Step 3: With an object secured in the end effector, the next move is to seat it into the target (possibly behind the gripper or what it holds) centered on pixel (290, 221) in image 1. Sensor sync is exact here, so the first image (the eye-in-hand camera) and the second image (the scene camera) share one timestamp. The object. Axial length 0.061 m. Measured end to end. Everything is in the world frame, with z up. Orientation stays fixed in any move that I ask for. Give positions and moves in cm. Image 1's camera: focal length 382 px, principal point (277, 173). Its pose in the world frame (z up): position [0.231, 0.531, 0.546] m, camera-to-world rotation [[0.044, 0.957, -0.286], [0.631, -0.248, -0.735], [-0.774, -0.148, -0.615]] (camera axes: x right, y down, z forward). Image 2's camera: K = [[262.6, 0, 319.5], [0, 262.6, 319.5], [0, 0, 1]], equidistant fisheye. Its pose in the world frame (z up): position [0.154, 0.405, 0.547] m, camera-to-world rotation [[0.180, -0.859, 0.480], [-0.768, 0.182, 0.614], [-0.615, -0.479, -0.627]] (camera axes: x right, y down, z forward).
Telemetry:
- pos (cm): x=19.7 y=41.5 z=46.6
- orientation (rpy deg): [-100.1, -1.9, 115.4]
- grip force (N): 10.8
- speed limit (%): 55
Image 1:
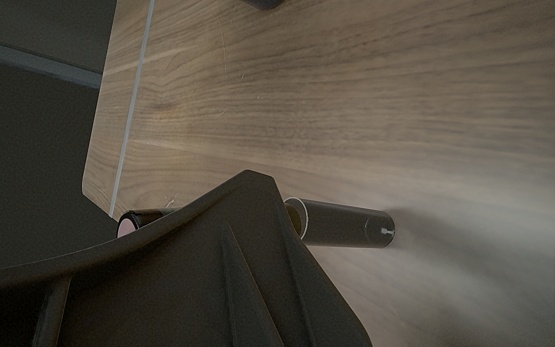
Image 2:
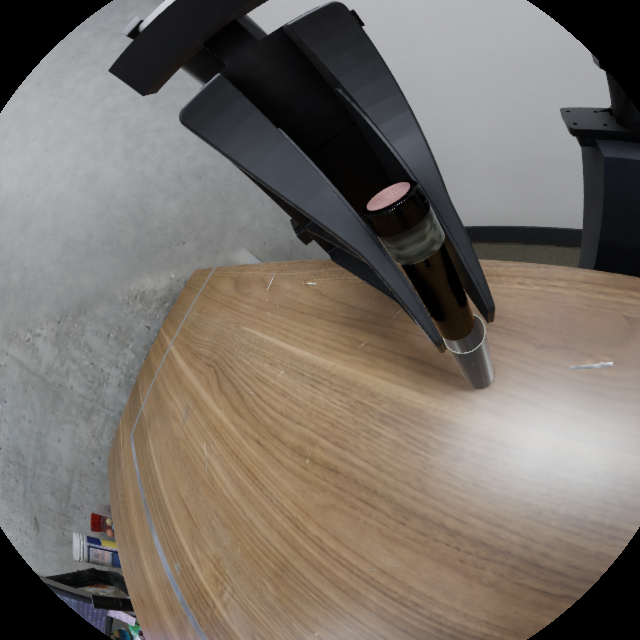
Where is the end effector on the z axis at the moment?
46.6

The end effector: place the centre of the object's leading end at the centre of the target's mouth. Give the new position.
x=19.5 y=41.3 z=46.2

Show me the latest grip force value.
10.8 N
